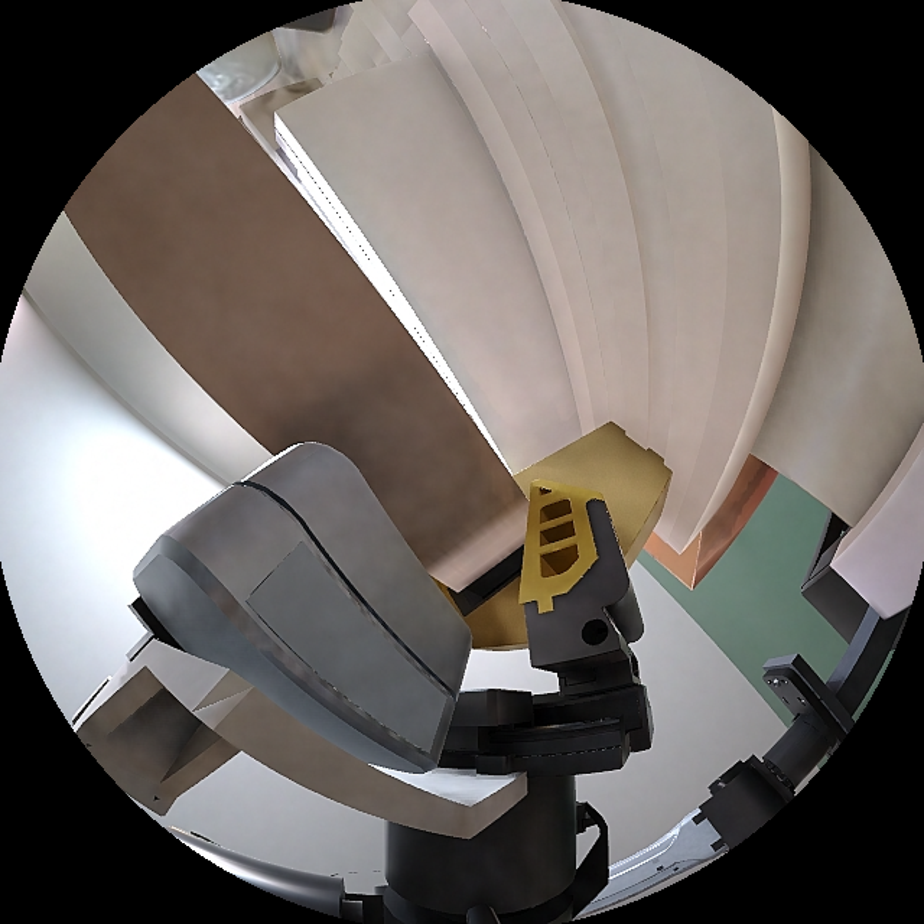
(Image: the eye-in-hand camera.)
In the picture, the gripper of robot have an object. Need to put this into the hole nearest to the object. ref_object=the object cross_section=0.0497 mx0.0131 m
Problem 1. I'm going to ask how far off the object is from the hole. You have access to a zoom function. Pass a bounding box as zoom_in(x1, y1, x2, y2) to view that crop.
zoom_in(120, 160, 640, 680)
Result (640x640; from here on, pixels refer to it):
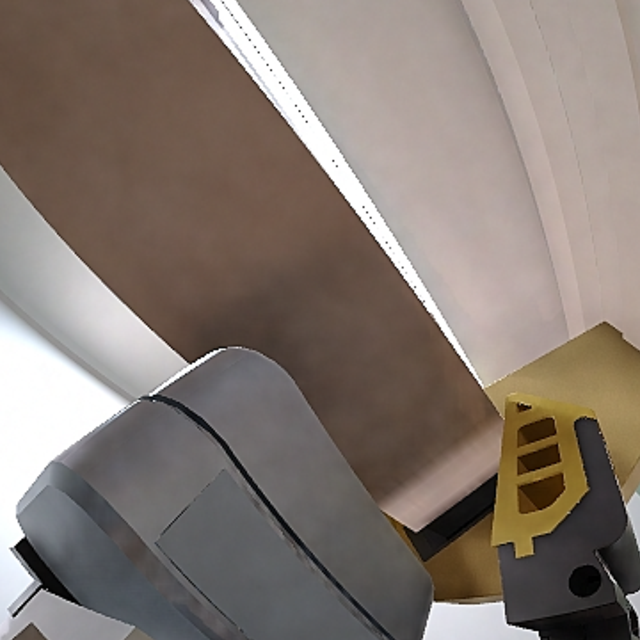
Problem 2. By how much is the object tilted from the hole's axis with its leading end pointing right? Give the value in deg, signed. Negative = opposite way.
7
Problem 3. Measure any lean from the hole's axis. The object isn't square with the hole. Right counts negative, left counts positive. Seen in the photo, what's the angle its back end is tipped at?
7°
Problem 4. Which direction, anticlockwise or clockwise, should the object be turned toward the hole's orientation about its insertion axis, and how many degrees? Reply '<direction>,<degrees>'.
anticlockwise,2
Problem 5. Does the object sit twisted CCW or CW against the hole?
It sits twisted 2° CW.
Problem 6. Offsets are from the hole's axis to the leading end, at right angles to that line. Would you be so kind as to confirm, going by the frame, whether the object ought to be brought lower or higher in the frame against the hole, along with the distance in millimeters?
Lower, 5.0 mm
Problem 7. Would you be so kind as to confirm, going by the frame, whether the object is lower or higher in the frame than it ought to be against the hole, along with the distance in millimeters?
Higher, 5.0 mm
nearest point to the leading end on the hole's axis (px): [474, 492]
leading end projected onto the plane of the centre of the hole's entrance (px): [466, 484]
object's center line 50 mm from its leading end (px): [385, 406]
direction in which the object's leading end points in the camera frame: [0.51, 0.61, 0.61]
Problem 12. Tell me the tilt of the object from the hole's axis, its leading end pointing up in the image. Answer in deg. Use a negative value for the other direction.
-9
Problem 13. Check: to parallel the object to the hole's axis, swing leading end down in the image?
no
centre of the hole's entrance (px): [477, 495]
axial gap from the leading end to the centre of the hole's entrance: 3.9 mm
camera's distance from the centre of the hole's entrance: 15.0 cm
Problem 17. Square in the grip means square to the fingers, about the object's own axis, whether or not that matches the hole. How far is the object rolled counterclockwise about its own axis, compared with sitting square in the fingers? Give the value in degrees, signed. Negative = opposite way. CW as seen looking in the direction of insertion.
26
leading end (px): [462, 481]
